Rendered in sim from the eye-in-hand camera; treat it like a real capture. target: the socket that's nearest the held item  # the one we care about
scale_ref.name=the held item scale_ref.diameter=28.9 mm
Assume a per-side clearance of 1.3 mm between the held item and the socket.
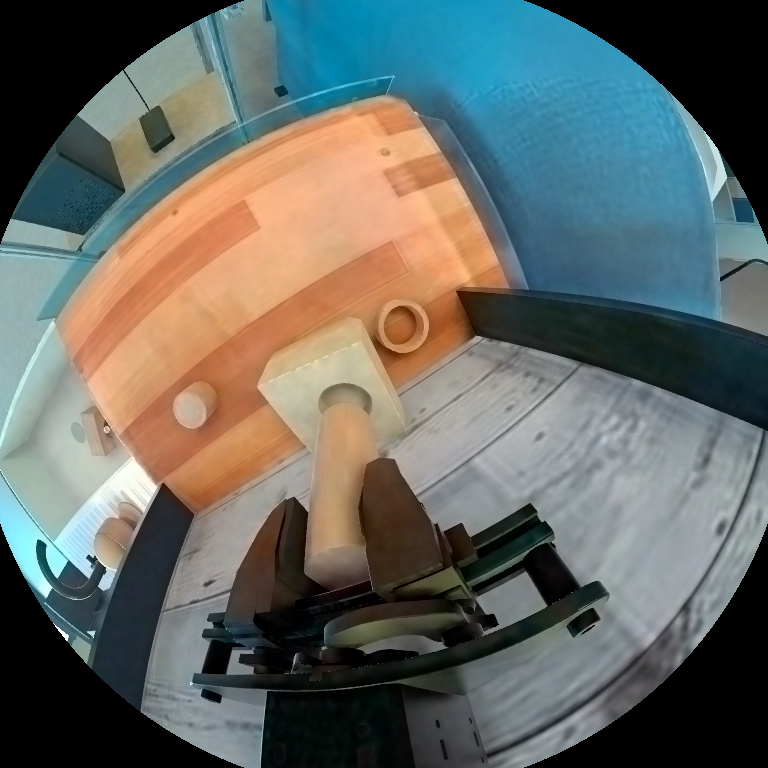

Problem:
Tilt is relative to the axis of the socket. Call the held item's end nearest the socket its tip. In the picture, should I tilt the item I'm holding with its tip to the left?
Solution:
No
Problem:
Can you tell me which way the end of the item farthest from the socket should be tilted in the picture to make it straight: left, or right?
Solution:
Left
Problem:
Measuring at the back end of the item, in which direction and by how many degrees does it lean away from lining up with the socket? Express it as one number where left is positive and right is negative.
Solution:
-2°
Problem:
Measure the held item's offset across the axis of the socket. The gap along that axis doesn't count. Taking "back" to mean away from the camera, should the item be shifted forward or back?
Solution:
forward
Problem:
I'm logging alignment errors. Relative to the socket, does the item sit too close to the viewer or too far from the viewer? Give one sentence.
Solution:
It sits too far from the viewer.
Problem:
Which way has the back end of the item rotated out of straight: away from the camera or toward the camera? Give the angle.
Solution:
Toward the camera, 16°
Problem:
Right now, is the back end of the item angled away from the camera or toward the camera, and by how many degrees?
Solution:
Toward the camera, 16 degrees
